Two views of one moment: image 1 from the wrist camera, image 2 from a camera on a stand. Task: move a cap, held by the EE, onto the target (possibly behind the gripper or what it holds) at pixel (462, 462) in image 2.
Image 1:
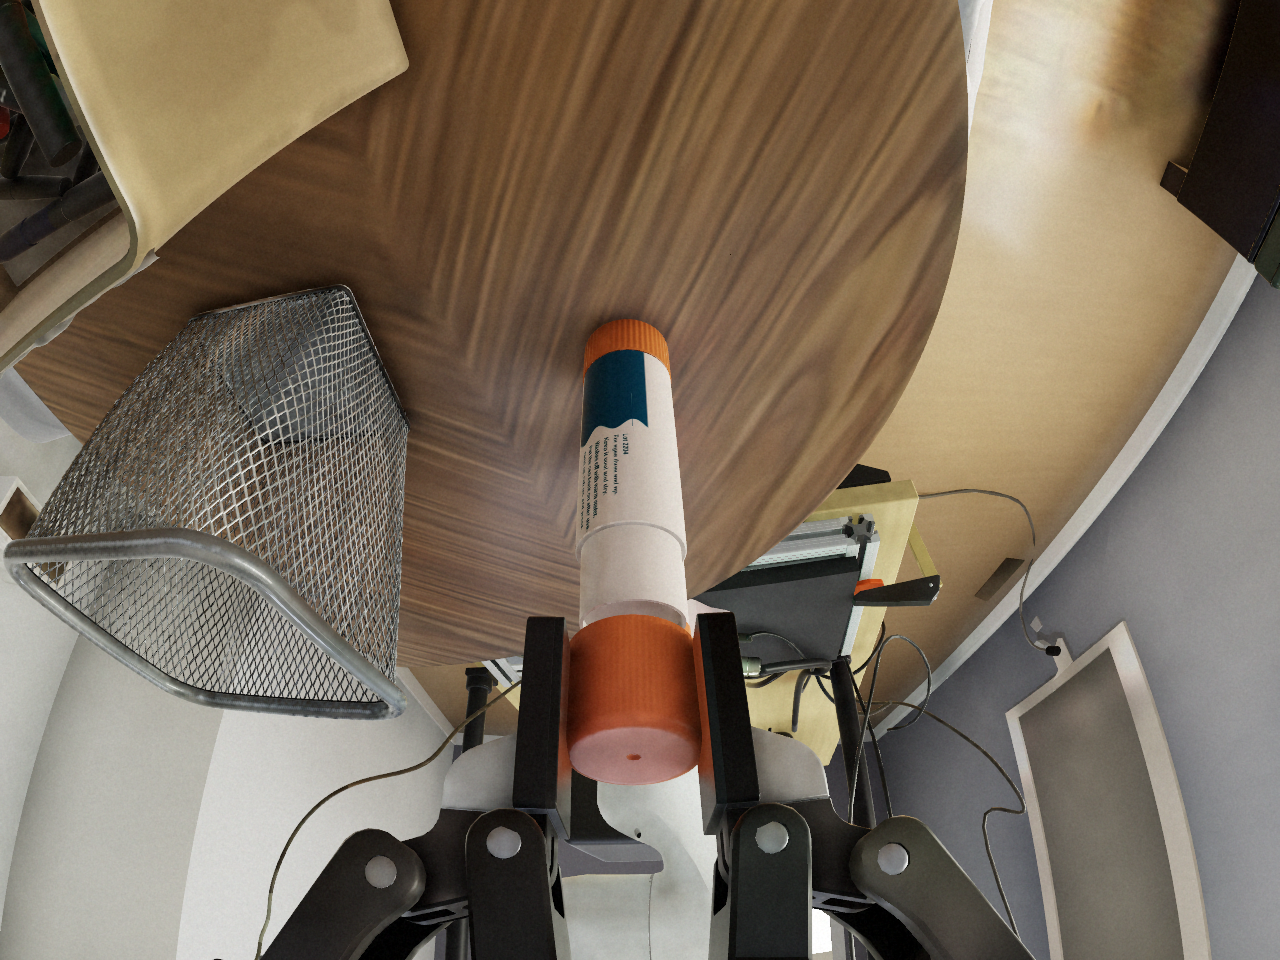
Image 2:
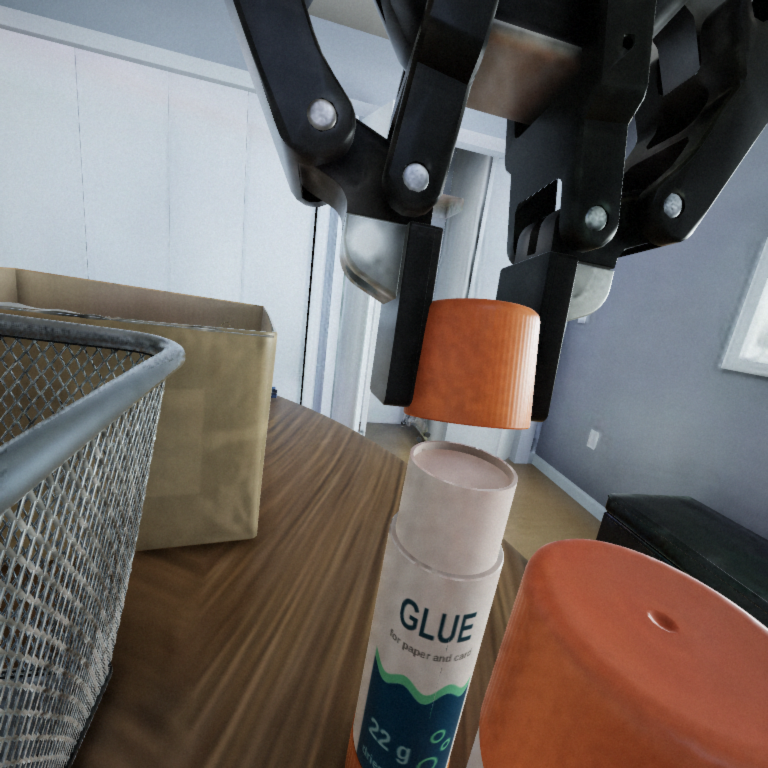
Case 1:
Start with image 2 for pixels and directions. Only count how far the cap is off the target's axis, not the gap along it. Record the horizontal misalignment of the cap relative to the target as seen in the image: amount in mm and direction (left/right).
1.8 mm left
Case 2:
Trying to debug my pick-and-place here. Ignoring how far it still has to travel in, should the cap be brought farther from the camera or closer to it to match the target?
Closer
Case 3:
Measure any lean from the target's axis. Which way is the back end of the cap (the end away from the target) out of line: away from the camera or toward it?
Away from the camera
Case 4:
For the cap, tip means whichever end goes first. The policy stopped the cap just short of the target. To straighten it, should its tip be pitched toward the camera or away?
Its tip should be pitched away from the camera.
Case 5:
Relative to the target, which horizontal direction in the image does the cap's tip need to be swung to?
Left
